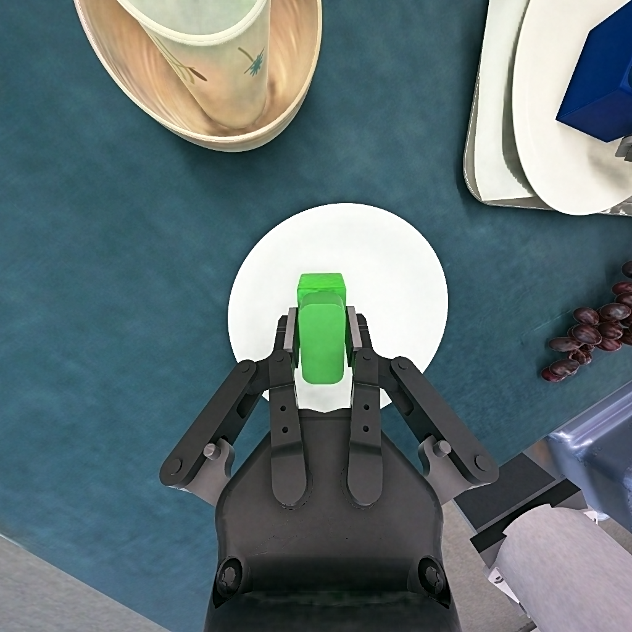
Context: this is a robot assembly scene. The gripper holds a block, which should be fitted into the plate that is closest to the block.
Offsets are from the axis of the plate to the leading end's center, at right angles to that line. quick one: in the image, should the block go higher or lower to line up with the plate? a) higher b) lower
b

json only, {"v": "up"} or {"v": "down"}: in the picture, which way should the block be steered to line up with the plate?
{"v": "down"}

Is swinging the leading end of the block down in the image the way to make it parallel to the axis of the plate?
Yes

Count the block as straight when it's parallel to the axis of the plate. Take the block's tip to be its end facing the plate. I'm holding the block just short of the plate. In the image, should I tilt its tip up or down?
Down

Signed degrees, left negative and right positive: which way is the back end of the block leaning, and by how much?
-8.5°

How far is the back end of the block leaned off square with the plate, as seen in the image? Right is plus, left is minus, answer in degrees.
-8.5°
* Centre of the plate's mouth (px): [345, 324]
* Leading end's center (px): [321, 309]
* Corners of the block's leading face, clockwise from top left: [300, 273], [342, 272], [340, 341], [304, 342]
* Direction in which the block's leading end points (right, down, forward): [0.02, -0.44, 0.90]
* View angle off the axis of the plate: 21.8°
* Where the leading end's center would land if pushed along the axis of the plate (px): [319, 307]
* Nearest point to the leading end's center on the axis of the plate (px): [348, 328]
